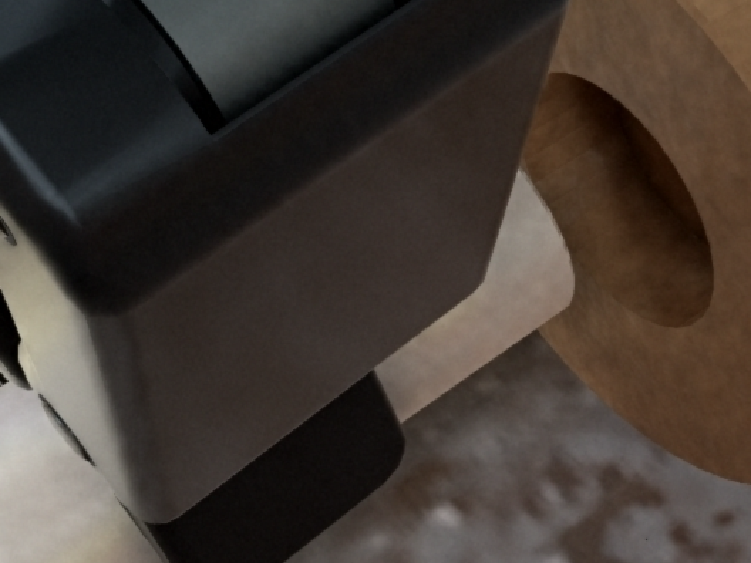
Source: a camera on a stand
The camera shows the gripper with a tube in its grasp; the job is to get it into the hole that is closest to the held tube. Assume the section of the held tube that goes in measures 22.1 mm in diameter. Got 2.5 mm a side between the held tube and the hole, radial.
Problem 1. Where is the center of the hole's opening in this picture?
(613, 201)
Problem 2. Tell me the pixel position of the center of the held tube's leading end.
(504, 210)
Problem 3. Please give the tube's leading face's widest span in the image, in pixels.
229
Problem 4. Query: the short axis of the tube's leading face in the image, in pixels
77
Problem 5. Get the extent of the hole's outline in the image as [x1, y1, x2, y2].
[519, 72, 713, 327]
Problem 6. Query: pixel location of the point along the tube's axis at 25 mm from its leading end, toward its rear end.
(282, 356)
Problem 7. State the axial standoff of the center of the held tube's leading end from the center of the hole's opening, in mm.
4.1
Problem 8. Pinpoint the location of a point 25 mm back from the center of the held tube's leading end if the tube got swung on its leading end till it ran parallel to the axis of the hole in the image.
(285, 347)
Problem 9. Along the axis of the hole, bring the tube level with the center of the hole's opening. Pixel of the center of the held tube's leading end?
(538, 189)
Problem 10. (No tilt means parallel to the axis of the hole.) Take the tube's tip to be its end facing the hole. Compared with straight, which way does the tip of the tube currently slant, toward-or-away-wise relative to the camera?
Toward the camera
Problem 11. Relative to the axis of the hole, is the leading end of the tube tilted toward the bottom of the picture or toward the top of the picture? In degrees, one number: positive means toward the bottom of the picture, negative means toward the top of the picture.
-1
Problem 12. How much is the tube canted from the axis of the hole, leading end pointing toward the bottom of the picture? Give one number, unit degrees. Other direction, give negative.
-1
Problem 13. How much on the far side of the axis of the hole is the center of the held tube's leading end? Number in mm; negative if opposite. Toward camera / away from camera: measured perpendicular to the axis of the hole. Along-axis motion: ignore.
12.1
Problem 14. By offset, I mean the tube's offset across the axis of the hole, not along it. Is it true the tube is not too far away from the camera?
No
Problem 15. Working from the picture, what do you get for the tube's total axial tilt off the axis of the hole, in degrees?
5
